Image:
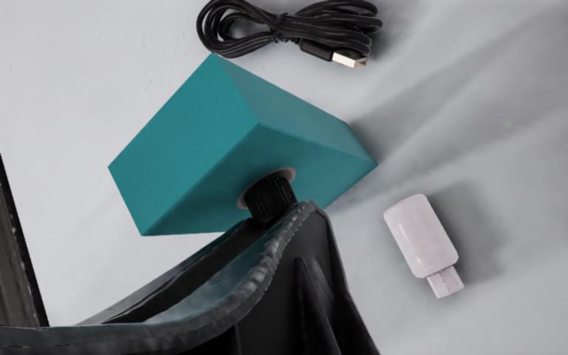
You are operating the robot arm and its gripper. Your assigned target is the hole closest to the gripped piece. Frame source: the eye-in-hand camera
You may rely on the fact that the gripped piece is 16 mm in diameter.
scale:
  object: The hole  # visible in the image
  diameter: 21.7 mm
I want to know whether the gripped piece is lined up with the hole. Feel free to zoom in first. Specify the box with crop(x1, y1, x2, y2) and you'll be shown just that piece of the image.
crop(210, 110, 320, 220)
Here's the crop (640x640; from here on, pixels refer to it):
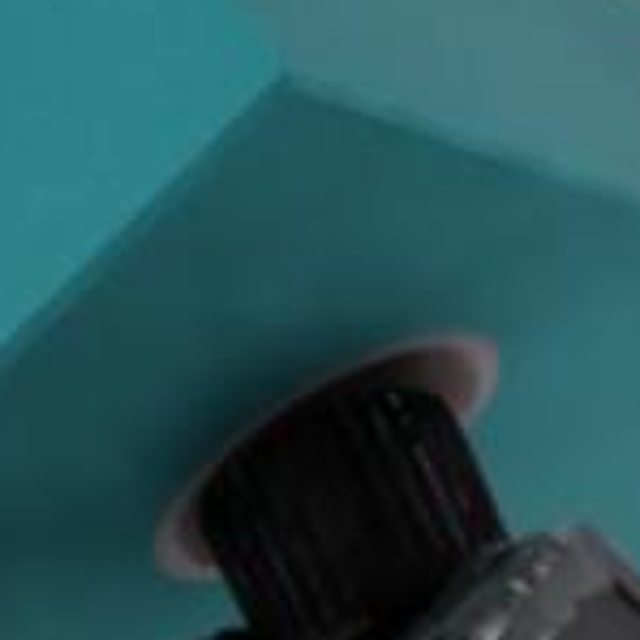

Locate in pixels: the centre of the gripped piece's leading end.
(322, 461)

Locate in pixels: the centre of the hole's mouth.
(330, 459)

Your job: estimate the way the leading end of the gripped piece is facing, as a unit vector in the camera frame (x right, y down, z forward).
[-0.42, -0.83, 0.37]

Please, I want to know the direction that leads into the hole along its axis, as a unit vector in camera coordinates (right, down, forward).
[-0.52, -0.78, 0.35]

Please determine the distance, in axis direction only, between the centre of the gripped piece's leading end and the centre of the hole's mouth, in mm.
3 mm

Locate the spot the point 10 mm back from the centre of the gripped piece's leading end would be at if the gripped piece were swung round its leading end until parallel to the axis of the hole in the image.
(411, 603)

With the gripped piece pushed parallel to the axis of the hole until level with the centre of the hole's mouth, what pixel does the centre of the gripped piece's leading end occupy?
(293, 415)

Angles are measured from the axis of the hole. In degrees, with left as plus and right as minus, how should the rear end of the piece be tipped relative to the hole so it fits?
-6.1°

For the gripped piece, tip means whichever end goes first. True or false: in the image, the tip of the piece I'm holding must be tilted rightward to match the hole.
False

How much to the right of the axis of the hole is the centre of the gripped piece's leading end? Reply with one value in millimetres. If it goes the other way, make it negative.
0

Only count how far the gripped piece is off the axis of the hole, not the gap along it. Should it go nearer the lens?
No

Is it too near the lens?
Yes
